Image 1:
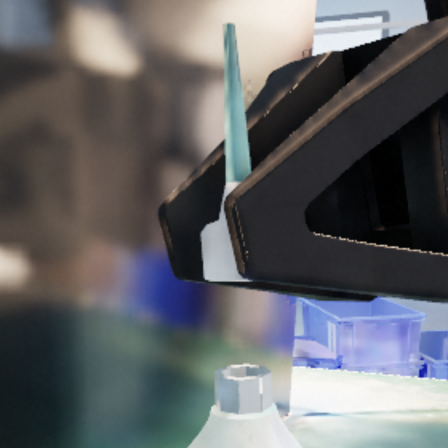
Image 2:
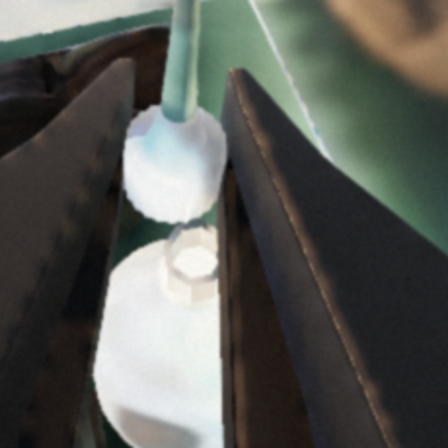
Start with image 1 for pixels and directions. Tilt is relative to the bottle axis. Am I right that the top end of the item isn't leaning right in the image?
Yes

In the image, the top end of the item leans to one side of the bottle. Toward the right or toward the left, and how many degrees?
Toward the left, 2.2°

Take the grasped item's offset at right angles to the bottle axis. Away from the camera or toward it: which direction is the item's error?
Toward the camera.

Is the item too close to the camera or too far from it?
Too close

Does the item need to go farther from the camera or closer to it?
Farther from the camera, by 4.6 mm.

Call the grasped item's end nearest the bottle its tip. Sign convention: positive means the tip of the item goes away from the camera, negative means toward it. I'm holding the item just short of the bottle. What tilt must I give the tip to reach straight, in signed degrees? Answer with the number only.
2.8

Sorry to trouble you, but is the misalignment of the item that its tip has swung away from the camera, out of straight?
No

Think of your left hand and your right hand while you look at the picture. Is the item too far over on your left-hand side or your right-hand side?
It's too far over on the right-hand side.

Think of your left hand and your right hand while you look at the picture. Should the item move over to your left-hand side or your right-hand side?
It should move over to the left-hand side.
